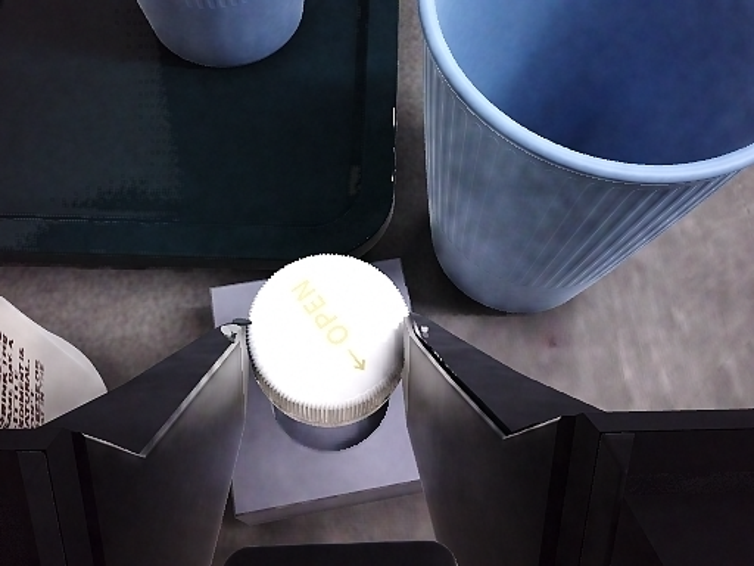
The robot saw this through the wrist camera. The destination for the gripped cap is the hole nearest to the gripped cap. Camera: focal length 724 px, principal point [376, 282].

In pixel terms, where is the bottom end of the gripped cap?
[329, 352]
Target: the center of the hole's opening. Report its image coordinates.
[330, 390]
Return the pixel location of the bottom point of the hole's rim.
[328, 451]
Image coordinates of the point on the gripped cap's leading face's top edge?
[331, 282]
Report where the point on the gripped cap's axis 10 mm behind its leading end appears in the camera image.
[329, 336]
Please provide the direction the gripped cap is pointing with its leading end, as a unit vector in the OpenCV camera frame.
[-0.05, 0.38, 0.92]
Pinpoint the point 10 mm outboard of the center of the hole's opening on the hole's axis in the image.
[328, 380]
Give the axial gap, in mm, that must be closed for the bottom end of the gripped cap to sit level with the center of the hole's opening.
Hard to tell from nearly end-on: about 41 to 61 mm. A side view would help.
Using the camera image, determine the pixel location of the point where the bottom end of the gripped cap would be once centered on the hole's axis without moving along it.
[323, 331]
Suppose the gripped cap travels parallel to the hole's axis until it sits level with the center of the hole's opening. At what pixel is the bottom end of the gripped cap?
[335, 406]
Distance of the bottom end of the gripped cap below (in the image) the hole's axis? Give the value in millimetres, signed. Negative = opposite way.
4.2
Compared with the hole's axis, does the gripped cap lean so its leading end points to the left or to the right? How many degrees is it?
Left, 1°
